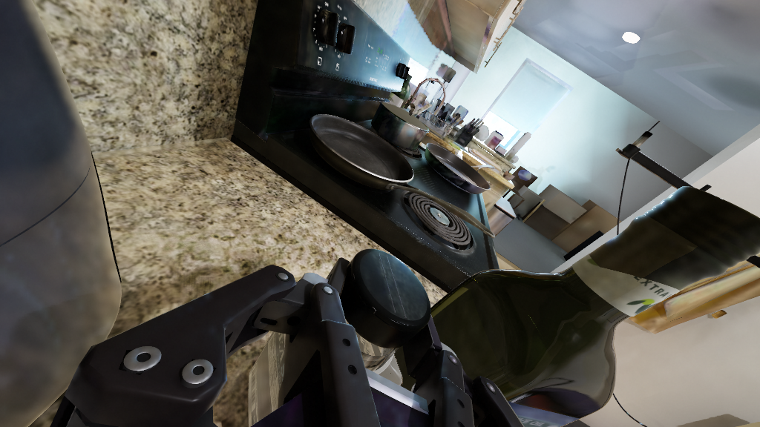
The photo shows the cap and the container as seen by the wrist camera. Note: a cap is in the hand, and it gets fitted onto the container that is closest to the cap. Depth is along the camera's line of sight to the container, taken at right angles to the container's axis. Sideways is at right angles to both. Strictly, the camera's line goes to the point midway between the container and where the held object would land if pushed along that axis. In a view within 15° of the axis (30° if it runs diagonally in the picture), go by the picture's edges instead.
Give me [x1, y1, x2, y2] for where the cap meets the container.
[320, 240, 480, 400]
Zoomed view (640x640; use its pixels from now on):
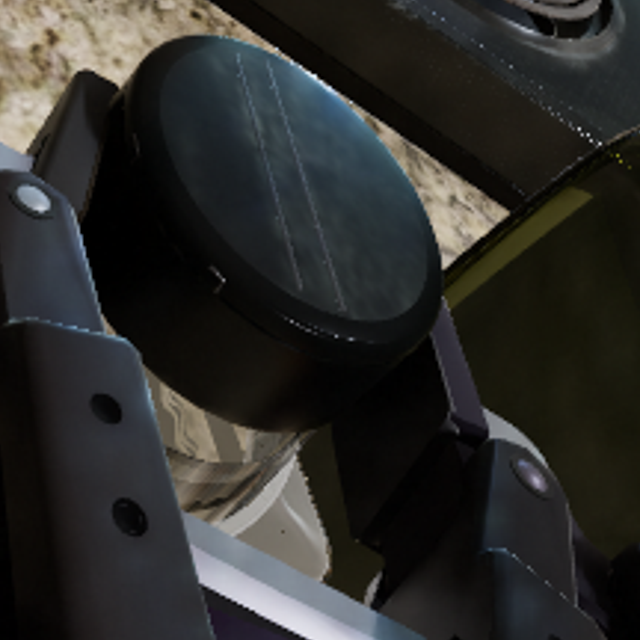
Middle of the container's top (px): (205, 304)
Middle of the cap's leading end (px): (222, 251)
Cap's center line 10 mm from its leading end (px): (260, 210)
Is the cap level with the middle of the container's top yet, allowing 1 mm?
No
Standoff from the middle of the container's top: 11.6 mm
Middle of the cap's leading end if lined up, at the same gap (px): (241, 265)
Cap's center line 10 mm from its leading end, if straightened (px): (254, 215)
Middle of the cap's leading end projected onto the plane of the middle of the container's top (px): (187, 291)
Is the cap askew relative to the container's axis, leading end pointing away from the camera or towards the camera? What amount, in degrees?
9° towards
